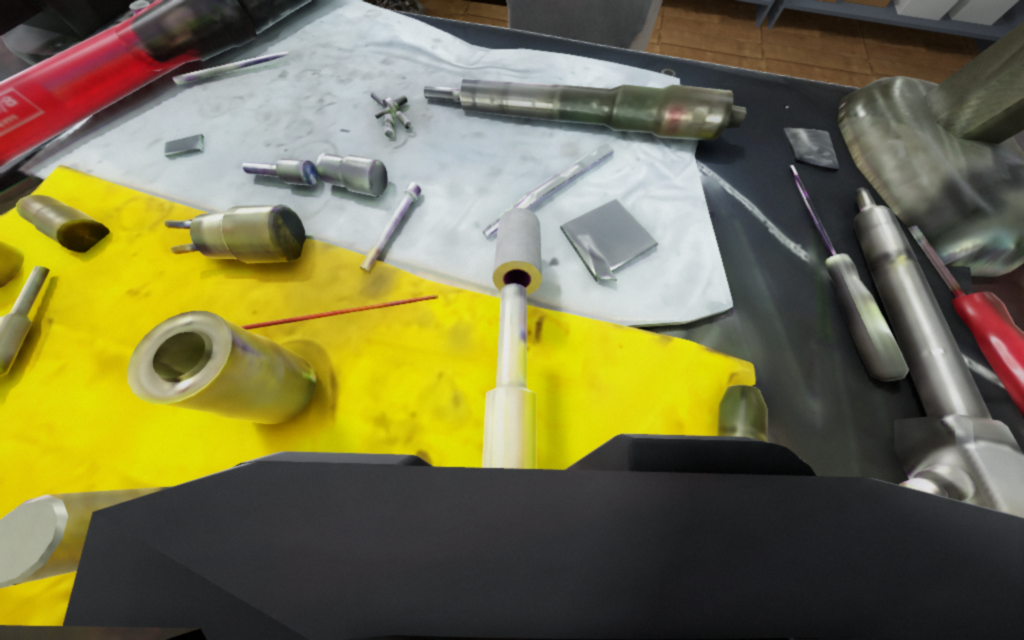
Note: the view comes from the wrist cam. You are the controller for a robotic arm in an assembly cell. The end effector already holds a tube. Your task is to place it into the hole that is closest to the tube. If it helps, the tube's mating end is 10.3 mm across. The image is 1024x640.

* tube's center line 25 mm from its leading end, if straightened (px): (511, 340)
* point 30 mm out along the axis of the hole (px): (514, 335)
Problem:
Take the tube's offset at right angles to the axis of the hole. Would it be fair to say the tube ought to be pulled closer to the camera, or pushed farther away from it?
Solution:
pushed
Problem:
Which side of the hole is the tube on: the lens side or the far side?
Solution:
the lens side
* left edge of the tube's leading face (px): (501, 288)
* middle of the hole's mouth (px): (517, 279)
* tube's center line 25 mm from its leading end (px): (512, 349)
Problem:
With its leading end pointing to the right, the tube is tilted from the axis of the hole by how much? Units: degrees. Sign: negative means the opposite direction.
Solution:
-0.9
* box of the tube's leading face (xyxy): [501, 282, 526, 294]
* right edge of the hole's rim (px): (530, 280)
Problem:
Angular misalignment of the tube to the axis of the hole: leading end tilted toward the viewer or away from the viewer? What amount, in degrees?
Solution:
16.9 deg toward
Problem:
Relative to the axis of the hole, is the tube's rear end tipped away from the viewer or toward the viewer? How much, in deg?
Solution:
16.9 deg away
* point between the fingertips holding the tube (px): (507, 520)
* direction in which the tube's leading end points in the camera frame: [0.03, -0.92, 0.39]
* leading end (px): (514, 289)
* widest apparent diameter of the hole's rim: 26 px
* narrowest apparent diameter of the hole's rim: 19 px
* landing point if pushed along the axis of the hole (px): (514, 270)
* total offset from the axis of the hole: 5.1 mm
